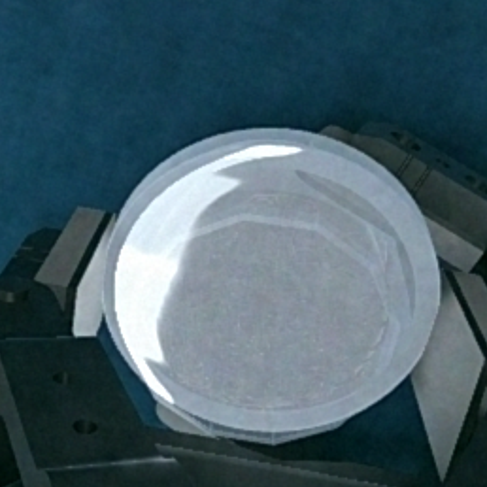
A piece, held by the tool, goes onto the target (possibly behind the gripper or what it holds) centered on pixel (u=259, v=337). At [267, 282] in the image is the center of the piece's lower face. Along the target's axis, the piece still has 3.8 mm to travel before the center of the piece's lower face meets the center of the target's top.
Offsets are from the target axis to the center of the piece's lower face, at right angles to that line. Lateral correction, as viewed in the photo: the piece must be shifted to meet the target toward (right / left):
Left
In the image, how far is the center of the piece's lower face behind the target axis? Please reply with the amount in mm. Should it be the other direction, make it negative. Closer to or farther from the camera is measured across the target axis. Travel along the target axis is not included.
-15
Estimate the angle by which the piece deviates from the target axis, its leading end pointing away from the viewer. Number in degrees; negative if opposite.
-1.5
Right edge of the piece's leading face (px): [433, 293]
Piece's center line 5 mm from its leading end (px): [266, 296]
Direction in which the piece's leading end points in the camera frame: [0.13, -0.52, 0.84]
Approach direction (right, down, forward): [0.13, -0.50, 0.86]
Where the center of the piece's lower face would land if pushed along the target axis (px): [267, 273]
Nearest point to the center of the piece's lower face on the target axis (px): [258, 348]
